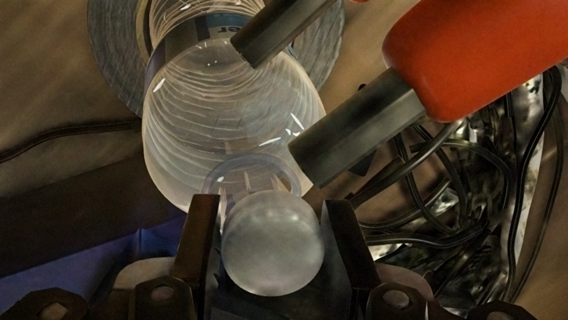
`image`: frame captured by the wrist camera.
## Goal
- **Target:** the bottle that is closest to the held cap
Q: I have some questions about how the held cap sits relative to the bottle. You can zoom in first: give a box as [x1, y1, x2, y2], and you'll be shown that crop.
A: [140, 120, 340, 320]
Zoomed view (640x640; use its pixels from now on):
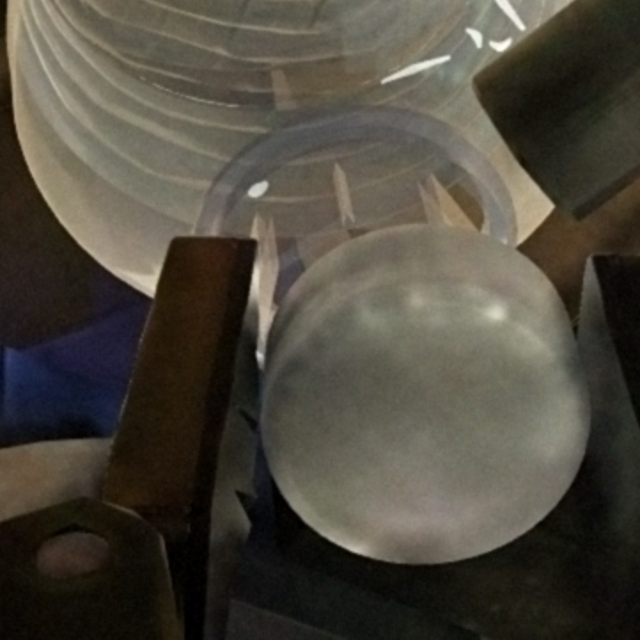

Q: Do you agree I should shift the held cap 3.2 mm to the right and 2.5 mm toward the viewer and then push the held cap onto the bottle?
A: Not yet. That move goes the wrong way. Swing the held cap's rear end 6° to the right and 7° away from the viewer, pivoting on its leading end. Move the held cap 3.2 mm to the left and 2.5 mm toward the viewer. Then slide it straight on.
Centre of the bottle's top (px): (370, 314)
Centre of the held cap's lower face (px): (420, 363)
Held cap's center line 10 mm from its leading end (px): (424, 433)
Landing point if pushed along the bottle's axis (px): (412, 328)
